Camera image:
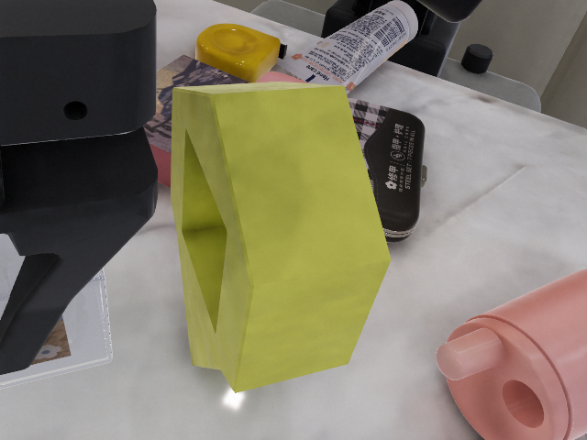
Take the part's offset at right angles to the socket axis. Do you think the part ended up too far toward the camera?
Yes
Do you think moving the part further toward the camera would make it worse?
Yes
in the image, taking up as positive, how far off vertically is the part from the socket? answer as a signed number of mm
-2.3 mm
